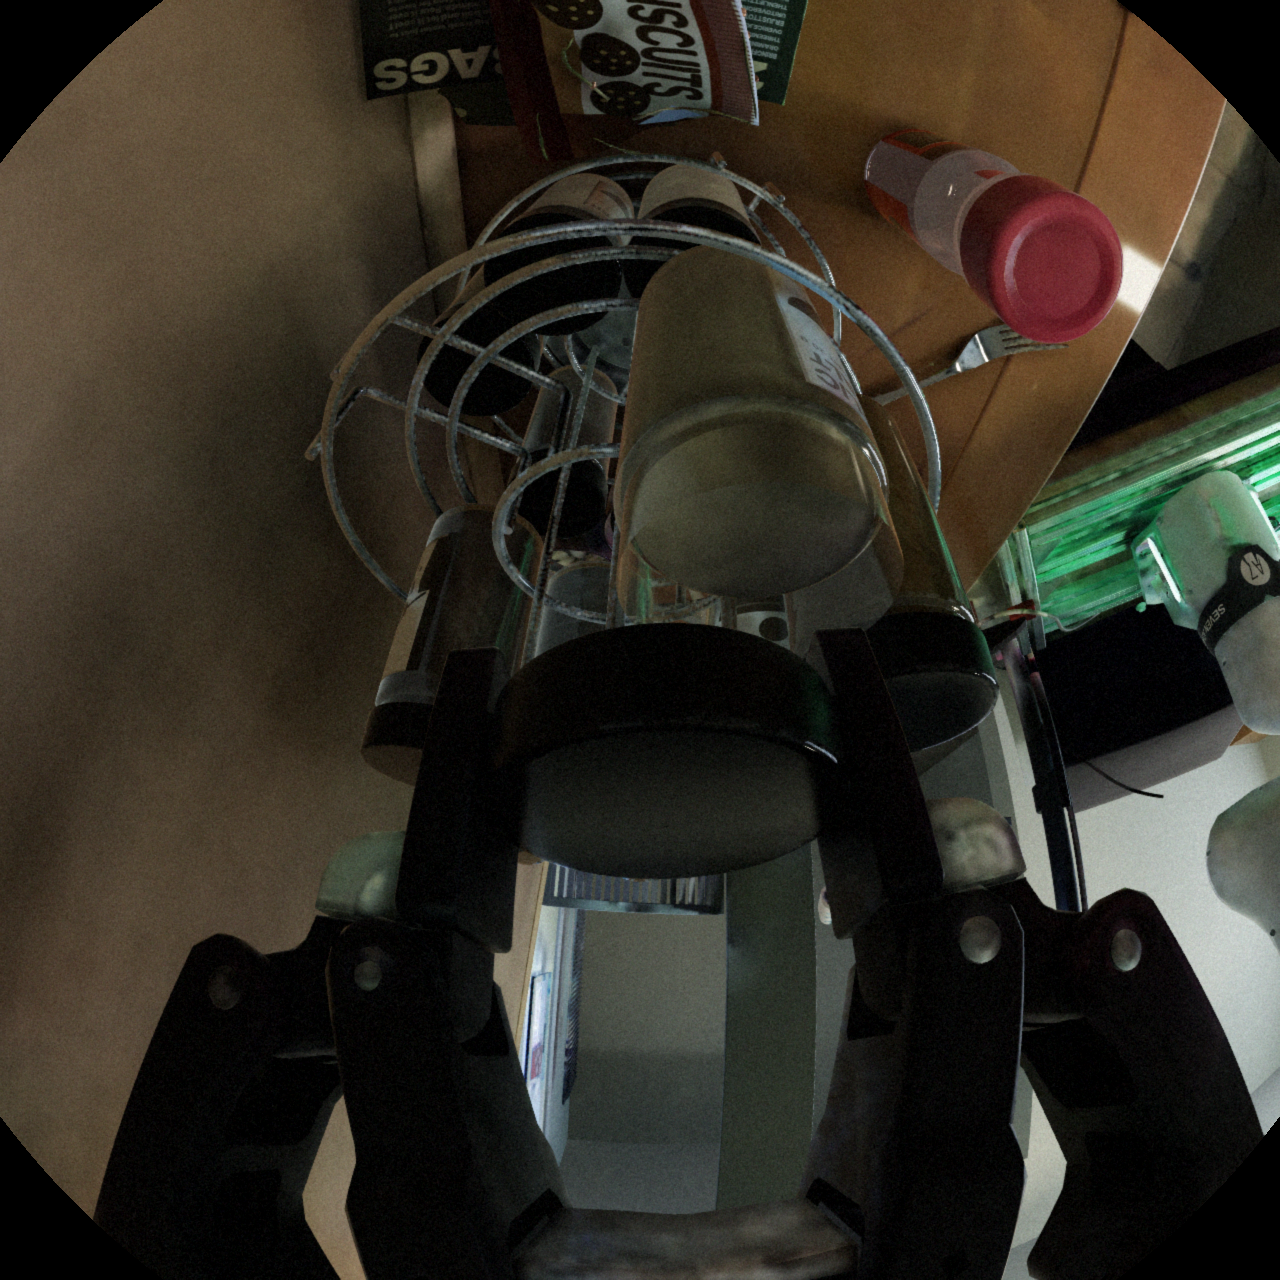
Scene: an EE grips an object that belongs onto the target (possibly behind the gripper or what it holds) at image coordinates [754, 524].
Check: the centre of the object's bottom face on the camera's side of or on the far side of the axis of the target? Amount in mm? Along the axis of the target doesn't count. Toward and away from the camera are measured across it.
Far side, 7.3 mm
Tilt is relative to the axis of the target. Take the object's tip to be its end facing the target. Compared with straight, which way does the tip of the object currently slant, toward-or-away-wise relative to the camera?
Away from the camera
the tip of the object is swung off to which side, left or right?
left
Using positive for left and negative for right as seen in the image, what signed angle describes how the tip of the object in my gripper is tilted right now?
3.9°
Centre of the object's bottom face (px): (664, 739)
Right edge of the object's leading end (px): (830, 725)
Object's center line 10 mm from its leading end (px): (665, 808)
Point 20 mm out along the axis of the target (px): (766, 635)
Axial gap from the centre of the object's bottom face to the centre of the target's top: 31.3 mm
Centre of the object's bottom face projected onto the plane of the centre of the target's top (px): (668, 559)
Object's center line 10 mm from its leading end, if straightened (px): (661, 812)
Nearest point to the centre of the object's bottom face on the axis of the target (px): (772, 714)
